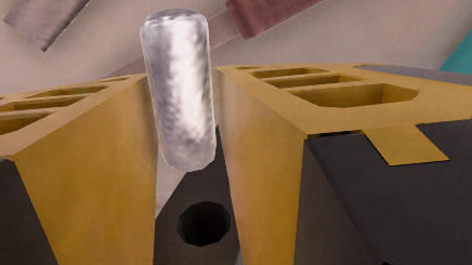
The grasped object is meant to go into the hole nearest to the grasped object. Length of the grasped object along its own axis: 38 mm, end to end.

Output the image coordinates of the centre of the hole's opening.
(203, 222)
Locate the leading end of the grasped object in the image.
(190, 157)
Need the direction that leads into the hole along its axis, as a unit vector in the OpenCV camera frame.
[0.16, 0.88, 0.45]
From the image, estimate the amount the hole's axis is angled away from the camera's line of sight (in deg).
42 degrees
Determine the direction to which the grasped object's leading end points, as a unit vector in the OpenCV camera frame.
[0.08, 0.86, 0.51]
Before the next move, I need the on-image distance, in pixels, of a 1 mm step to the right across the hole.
3.8
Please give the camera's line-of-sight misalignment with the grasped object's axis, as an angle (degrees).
48 degrees
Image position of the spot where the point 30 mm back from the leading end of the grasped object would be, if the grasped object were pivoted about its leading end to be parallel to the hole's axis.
(165, 48)
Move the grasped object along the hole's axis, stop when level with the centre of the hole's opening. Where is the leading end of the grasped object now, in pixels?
(201, 207)
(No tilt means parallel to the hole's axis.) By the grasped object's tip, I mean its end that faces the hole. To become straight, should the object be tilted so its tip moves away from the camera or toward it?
It should be tilted so its tip moves toward the camera.
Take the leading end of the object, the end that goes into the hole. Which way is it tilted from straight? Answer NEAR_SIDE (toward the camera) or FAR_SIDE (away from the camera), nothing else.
FAR_SIDE
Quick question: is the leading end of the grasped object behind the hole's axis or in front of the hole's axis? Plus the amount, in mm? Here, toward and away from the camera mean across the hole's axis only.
Behind, 5.2 mm
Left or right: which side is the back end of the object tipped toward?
Right
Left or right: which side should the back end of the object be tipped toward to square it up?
Left
